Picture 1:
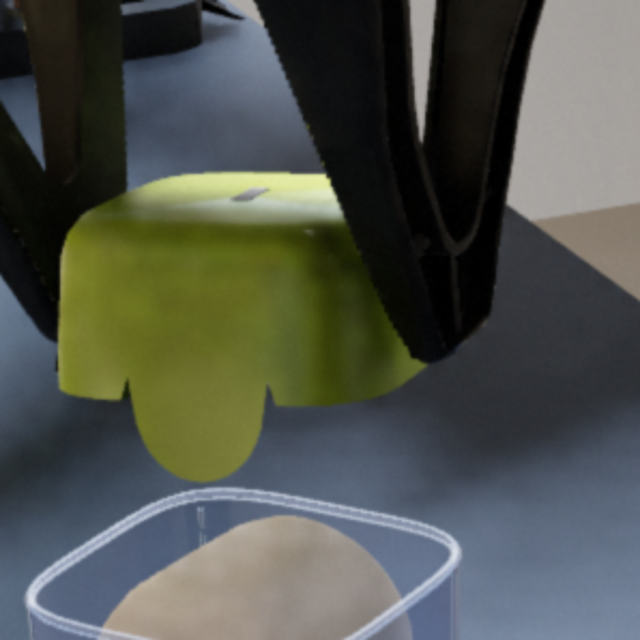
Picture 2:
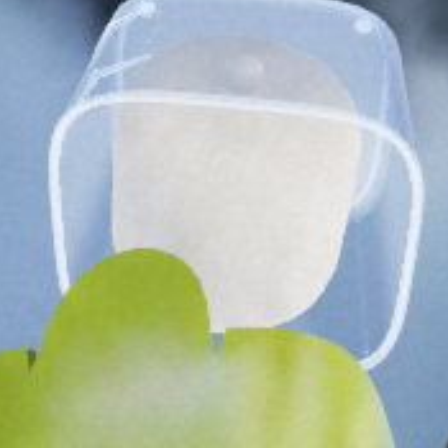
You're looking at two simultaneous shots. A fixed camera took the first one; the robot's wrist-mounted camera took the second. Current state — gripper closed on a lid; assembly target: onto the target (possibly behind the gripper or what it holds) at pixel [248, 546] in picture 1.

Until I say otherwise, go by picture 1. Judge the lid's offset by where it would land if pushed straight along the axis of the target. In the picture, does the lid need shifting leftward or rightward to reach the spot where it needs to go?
It needs shifting leftward.

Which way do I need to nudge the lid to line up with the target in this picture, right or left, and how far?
Left, 1.9 mm

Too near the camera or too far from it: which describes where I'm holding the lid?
Too far from it.

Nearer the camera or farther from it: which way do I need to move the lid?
Nearer the camera.

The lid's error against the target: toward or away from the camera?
Away

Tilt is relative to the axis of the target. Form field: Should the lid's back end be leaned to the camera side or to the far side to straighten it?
The back end should be leaned 9° to the camera side.

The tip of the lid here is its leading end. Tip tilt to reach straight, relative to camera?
9° away from the camera.
